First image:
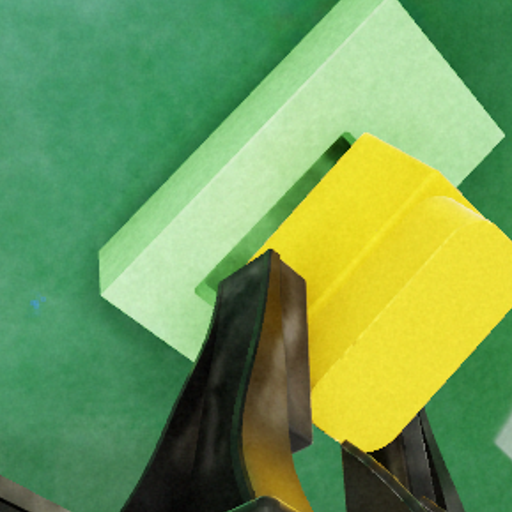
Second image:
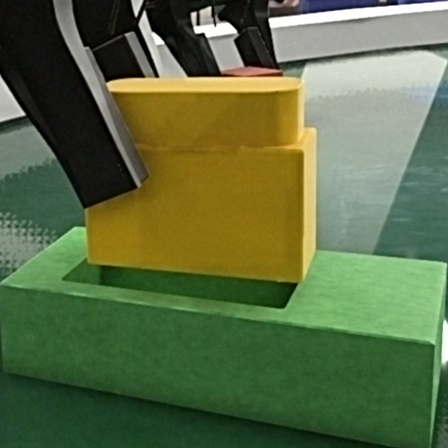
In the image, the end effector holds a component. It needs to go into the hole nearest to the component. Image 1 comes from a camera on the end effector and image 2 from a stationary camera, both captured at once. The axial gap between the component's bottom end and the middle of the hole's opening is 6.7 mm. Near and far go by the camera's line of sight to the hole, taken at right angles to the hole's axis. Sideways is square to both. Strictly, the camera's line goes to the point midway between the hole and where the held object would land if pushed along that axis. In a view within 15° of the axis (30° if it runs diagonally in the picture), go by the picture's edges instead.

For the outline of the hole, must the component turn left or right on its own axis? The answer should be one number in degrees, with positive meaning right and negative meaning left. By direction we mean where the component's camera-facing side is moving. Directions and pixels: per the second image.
-2
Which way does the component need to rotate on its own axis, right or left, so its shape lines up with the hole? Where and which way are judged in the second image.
Left
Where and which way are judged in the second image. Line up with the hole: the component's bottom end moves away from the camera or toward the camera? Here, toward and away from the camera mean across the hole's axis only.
Away
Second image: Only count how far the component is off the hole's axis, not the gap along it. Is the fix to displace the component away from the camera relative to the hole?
Yes
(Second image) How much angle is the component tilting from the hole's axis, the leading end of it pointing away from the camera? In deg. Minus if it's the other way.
0
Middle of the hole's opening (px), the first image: (307, 244)
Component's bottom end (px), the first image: (328, 239)
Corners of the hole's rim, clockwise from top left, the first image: (346, 129), (414, 200), (270, 352), (191, 291)
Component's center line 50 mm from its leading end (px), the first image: (412, 329)
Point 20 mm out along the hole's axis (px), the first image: (332, 272)
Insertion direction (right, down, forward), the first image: [-0.28, -0.24, 0.93]
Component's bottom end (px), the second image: (200, 256)
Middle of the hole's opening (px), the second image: (181, 274)
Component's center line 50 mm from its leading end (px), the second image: (197, 98)
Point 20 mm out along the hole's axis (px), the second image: (180, 213)
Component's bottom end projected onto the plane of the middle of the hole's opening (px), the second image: (200, 276)
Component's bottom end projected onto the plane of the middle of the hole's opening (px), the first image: (320, 231)
